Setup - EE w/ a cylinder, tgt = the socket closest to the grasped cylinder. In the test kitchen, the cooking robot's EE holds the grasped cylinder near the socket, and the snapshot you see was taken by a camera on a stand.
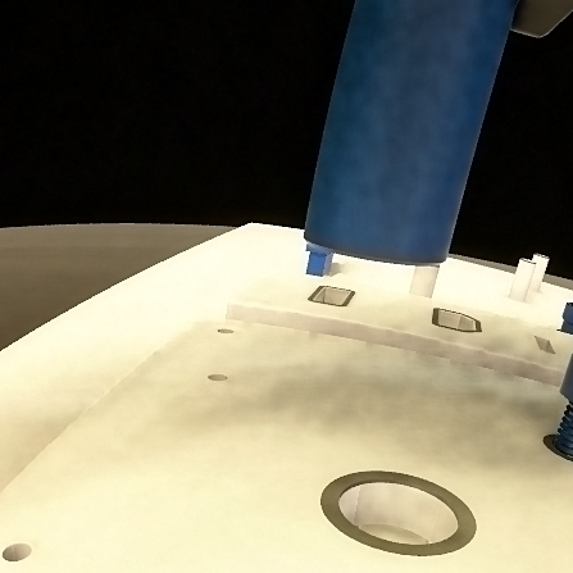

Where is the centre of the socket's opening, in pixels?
(399, 509)
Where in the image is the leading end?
(374, 250)
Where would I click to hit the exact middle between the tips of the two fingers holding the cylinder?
(421, 3)
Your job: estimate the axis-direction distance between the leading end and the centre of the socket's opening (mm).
35.1 mm
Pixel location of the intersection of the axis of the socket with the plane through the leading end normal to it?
(462, 264)
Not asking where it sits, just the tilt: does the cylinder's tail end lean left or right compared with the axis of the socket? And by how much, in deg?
Left, 1°
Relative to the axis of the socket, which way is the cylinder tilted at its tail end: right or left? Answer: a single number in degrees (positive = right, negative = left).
-1
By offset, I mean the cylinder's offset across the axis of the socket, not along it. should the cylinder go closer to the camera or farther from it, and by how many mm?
farther from the camera, 4.0 mm
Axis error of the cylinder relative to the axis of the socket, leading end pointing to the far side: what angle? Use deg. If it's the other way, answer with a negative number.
0
